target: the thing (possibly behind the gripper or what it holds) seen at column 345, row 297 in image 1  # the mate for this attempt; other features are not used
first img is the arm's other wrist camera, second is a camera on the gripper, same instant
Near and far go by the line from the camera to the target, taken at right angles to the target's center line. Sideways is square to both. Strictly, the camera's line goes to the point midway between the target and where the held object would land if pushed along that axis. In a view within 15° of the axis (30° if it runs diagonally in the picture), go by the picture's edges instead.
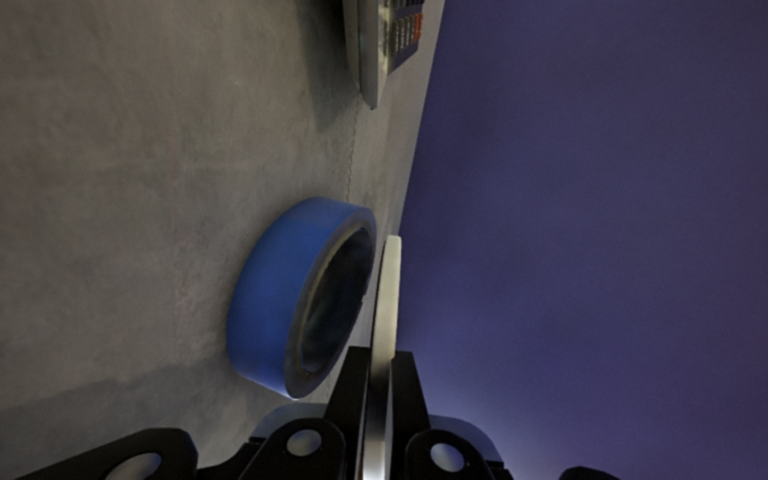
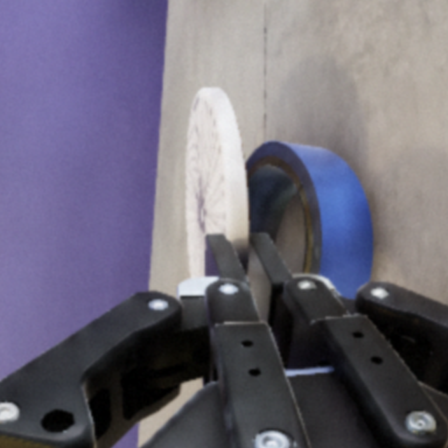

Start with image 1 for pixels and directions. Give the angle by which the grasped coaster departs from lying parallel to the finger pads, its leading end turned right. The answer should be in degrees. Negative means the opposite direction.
-88
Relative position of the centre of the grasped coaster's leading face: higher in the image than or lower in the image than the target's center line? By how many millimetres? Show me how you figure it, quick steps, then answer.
Leading end at x=377, y=337, target at x=345, y=297
Gap along the axis ≈ 22.1 mm
Pushed straight on, it lands at x=338, y=323
Its miss has a component of 26.6 px toward the bottom of the picture
Scale that way ≈ 2.03 px/mm
Offset = 26.6 / 2.03 = 13.1 mm
=> Lower, 13.1 mm
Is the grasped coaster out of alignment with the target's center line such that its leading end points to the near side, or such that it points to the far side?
Near side
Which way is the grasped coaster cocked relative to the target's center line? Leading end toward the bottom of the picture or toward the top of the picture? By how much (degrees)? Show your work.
Leading end at x=377, y=337
10 mm back along its center line: x=397, y=339
If it were straight, that would be at x=396, y=344
The difference has a component of 4.9 px toward the top of the picture
At about 2.16 px/mm, that's 4.9 / 2.16 = 2.3 mm
Its rear end leans asin(2.3 / 10) = 13° that way, so its leading end points toward the bottom of the picture
=> Down, 13°
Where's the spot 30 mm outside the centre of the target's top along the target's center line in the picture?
x=400, y=316
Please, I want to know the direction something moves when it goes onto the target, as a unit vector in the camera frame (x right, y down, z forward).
[-0.94, -0.26, 0.21]
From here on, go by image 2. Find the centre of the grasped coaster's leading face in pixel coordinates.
x=220, y=214
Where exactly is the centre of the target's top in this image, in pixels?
x=260, y=249
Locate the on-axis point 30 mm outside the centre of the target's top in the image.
x=195, y=244
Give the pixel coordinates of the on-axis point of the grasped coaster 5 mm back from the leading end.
x=208, y=214
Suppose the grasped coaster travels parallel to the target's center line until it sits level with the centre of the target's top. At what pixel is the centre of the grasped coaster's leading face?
x=267, y=219
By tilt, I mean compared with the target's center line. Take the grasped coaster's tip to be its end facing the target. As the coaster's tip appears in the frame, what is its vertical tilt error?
Tip tilted up
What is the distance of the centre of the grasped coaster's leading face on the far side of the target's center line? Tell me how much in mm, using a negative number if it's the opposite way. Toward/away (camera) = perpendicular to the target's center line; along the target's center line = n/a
-4.1
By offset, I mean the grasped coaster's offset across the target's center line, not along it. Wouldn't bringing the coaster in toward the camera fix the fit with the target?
No
